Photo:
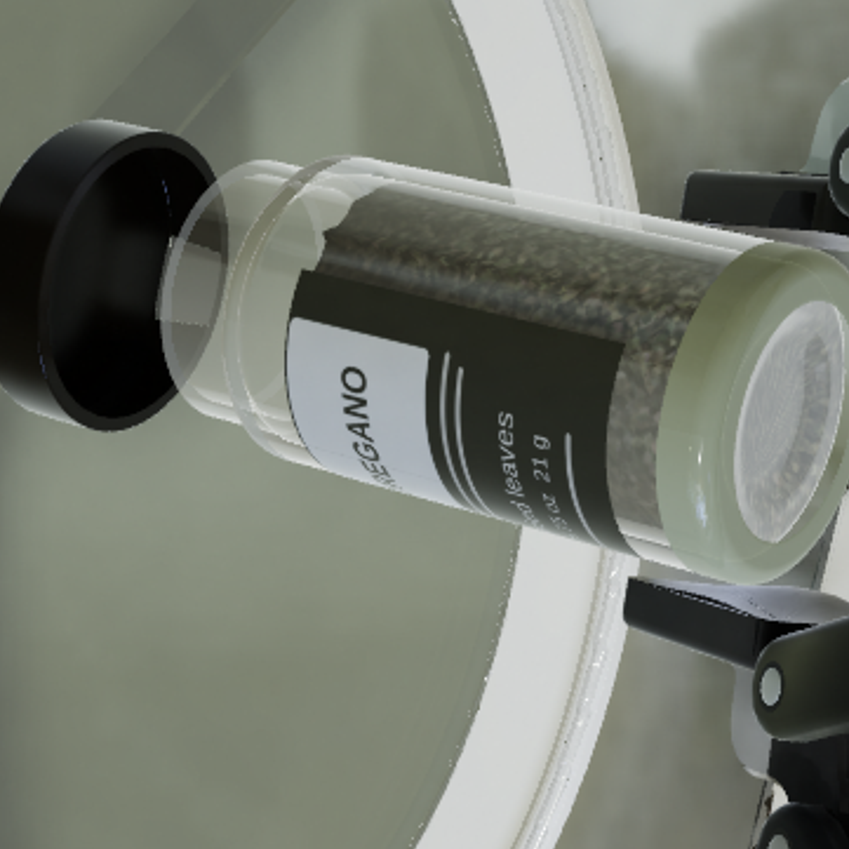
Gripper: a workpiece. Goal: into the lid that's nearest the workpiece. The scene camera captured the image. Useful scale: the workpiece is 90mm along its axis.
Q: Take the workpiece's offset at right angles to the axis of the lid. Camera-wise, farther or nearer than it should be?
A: Farther
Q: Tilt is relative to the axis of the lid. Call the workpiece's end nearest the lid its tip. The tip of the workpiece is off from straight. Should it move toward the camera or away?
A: toward
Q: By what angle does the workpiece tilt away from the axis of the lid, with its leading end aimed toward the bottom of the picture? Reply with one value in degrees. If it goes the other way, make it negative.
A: 0
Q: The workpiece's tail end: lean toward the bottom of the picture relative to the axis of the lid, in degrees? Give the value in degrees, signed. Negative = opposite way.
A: 0
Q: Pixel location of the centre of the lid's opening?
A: [137, 283]
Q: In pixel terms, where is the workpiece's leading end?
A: [245, 289]
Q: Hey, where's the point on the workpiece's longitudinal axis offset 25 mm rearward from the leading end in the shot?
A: [386, 323]
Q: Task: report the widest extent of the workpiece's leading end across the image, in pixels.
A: 262
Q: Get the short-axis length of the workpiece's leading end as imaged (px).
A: 157
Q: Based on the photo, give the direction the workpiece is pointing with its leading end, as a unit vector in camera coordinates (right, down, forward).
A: [-0.80, -0.20, 0.56]
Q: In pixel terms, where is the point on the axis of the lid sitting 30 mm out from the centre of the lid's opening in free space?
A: [304, 325]
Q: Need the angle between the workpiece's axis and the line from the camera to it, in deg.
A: 53
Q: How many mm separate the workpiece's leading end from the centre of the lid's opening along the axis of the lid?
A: 18 mm
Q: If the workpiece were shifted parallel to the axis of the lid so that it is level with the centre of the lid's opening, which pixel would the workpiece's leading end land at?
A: [146, 265]
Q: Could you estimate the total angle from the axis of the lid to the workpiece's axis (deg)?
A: 3
